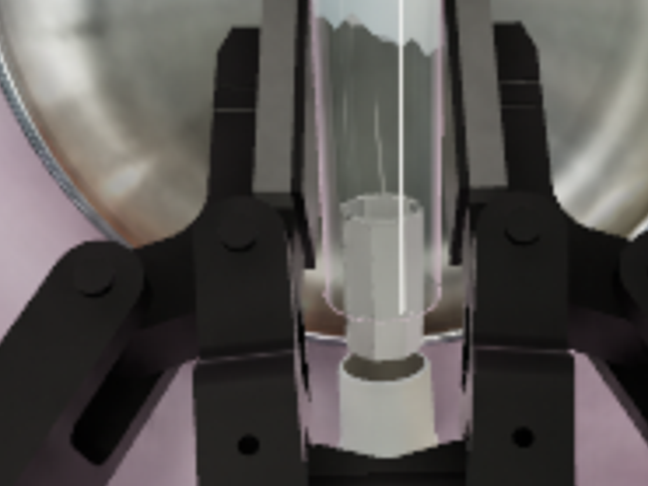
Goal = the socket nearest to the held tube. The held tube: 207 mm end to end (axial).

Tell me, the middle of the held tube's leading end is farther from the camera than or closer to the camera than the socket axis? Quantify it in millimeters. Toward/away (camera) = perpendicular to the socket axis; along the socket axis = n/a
Closer, 7 mm

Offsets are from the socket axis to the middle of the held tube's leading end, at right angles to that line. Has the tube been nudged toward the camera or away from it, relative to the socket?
Toward it

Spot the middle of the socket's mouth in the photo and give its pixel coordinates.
(384, 363)

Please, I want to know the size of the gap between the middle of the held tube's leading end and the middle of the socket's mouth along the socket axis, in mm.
8 mm

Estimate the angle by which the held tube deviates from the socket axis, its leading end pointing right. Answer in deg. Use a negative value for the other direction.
-2

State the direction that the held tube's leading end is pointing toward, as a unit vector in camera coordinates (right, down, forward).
[0.00, 0.84, 0.54]

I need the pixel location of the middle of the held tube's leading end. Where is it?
(384, 341)

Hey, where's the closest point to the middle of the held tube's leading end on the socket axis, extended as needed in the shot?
(382, 327)

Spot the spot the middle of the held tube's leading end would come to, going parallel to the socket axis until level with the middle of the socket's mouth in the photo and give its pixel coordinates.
(386, 378)

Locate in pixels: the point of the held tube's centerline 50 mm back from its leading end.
(378, 63)

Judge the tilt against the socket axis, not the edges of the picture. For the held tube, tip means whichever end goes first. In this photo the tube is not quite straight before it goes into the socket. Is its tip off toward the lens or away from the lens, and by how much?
Away from the lens, 5°

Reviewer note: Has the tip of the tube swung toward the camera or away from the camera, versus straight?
The tip has swung 5° away from the camera.

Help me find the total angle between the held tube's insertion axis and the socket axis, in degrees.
6°
